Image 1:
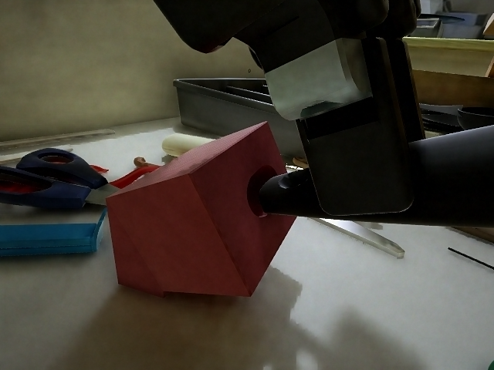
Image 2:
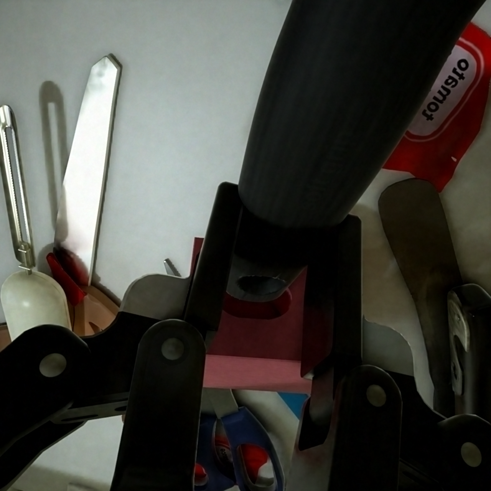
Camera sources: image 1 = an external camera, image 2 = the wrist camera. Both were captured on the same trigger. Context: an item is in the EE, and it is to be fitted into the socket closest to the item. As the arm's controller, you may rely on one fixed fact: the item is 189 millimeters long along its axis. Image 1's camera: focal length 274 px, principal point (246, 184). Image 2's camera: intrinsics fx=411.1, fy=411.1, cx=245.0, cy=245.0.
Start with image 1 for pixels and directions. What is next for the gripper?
Tilt the item's rear end 4.6° up in the image and 4.7° away from the camera, pivoting on its leading end. Move the item 2 mm up in the image and 2 mm toward the camera. Then guide it straight in.
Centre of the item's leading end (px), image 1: (269, 193)
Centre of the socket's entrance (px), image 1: (265, 189)
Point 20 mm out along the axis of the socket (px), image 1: (315, 179)
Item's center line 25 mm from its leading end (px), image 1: (333, 188)
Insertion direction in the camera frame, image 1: [-0.80, 0.18, 0.57]
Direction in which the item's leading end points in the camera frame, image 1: [-0.77, 0.09, 0.64]
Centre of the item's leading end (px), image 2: (251, 288)
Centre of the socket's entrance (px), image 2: (254, 296)
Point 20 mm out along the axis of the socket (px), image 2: (261, 268)
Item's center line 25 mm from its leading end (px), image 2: (269, 249)
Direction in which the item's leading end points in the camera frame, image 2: [-0.19, 0.54, 0.82]
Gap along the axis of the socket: 1 mm
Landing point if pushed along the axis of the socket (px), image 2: (251, 289)
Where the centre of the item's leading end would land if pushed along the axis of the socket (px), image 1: (268, 194)
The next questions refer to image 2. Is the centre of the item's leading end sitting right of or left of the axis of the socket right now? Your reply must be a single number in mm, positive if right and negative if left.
-1
